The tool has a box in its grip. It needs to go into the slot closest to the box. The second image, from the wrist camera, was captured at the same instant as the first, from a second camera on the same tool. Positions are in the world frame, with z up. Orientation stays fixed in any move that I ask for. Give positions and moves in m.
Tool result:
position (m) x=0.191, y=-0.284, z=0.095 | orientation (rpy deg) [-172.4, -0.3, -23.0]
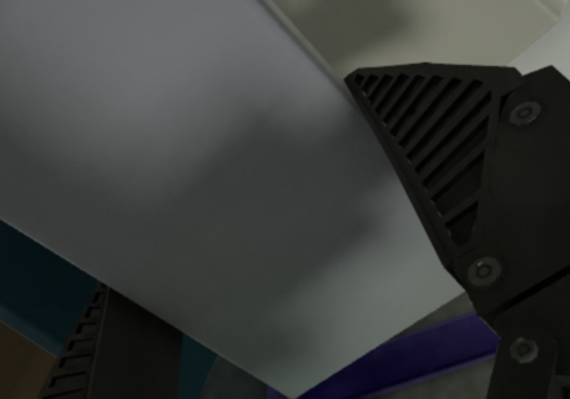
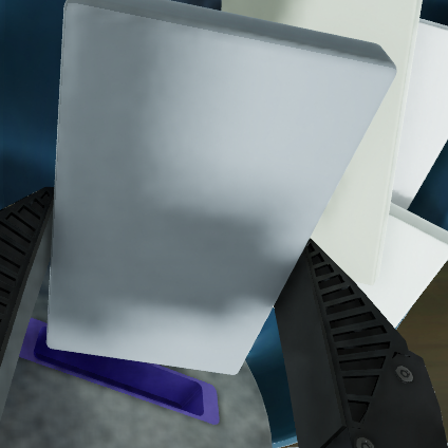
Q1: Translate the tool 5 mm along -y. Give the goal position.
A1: x=0.191, y=-0.289, z=0.095
